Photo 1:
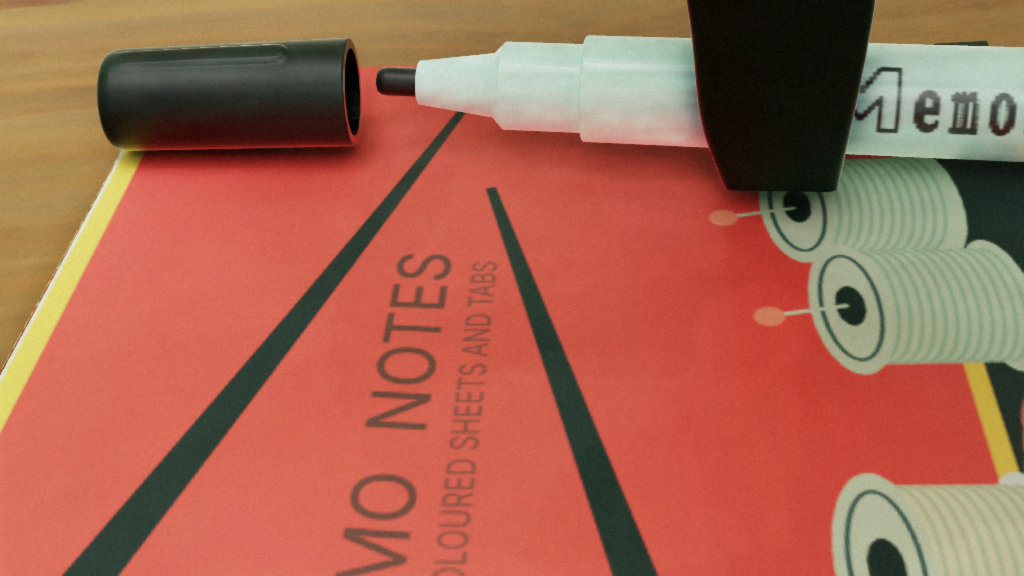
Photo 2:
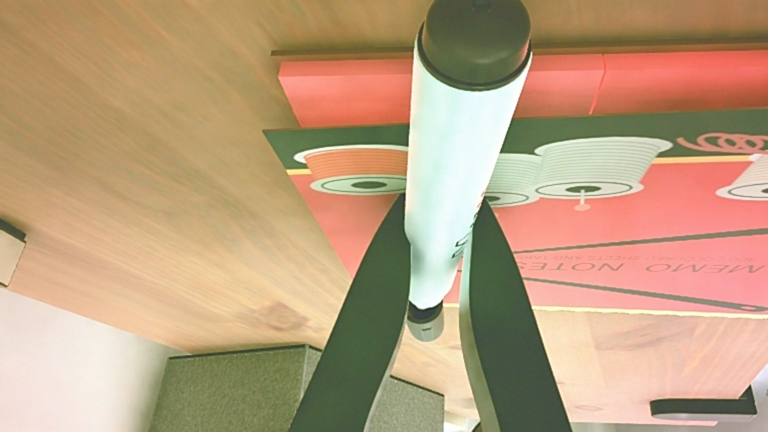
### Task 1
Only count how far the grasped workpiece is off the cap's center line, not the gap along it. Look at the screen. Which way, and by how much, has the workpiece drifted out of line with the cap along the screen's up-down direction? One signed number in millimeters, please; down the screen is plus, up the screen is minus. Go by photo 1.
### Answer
-1.4 mm
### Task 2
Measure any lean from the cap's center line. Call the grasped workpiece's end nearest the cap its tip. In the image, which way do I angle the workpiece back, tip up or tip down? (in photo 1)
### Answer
Tip down
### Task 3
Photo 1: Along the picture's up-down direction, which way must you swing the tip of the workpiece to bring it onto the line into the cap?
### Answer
Downward
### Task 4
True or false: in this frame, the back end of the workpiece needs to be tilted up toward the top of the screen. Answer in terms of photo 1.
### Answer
True
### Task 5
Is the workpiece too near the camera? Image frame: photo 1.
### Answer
Yes
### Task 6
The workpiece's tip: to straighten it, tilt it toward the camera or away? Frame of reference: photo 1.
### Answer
Toward, by 5°.
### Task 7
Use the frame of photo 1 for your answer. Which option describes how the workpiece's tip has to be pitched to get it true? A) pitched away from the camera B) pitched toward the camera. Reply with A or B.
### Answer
B
